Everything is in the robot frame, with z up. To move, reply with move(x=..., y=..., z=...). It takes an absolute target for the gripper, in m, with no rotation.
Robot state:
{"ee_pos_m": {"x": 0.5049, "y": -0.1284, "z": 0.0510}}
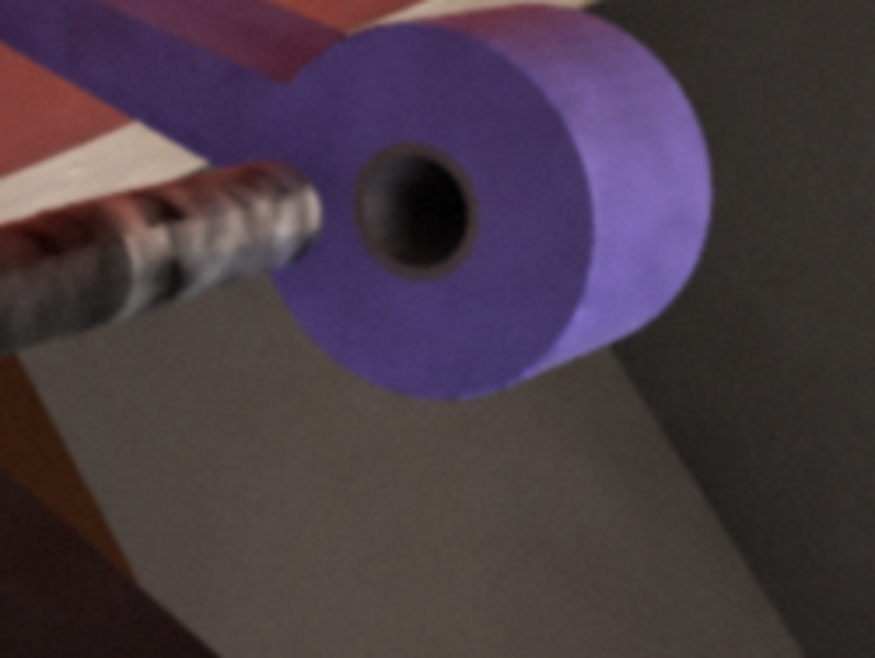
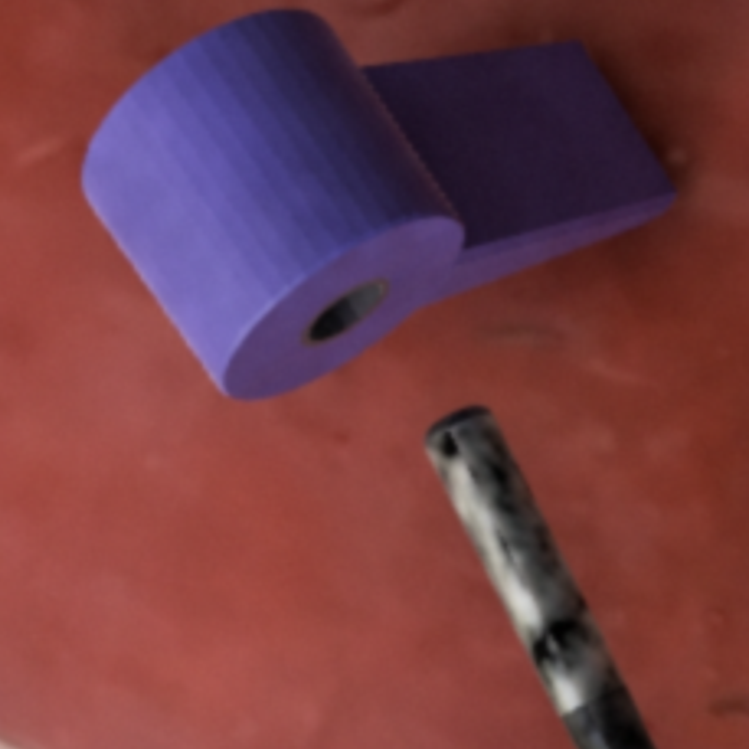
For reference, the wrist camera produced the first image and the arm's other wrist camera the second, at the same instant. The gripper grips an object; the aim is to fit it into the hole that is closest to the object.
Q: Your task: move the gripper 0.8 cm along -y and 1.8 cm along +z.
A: move(x=0.5049, y=-0.1364, z=0.0690)
